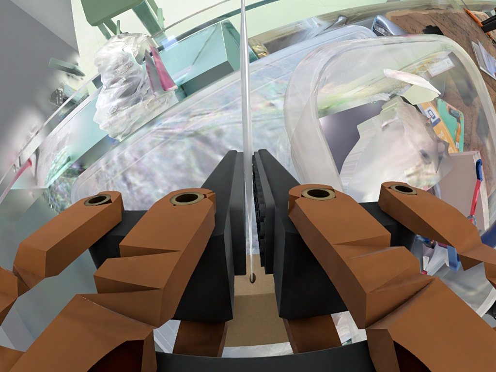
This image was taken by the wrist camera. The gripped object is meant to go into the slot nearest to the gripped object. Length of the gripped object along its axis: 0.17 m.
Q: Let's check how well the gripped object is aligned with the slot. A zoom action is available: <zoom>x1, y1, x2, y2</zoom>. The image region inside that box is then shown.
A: <zoom>210, 220, 310, 320</zoom>
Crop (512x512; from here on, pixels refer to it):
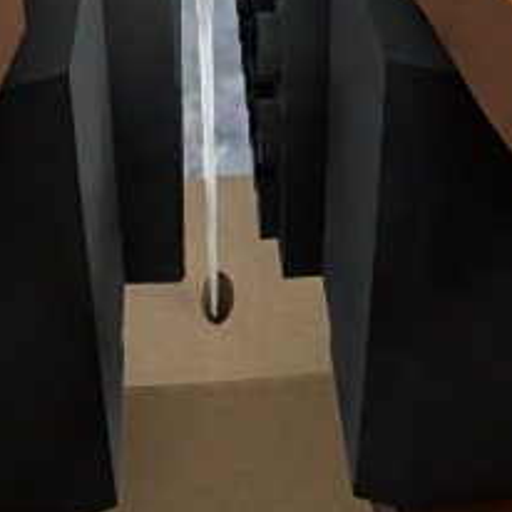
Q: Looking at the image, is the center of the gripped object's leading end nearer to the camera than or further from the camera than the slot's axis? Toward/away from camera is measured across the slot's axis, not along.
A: Nearer
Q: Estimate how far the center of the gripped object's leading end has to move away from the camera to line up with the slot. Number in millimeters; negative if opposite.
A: 2.9
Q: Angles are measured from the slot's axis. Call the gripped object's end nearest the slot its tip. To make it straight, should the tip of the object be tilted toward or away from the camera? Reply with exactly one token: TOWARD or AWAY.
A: AWAY
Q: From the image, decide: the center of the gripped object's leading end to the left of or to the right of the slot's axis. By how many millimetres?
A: 0.4 mm left
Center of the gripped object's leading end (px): (214, 310)
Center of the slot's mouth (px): (217, 297)
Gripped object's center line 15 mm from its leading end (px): (210, 180)
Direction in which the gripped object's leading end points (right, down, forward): [0.03, 0.99, 0.11]
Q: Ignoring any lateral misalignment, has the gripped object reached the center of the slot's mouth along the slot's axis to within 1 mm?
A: Yes
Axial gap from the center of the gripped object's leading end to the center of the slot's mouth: 0.5 mm
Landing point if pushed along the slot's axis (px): (214, 314)
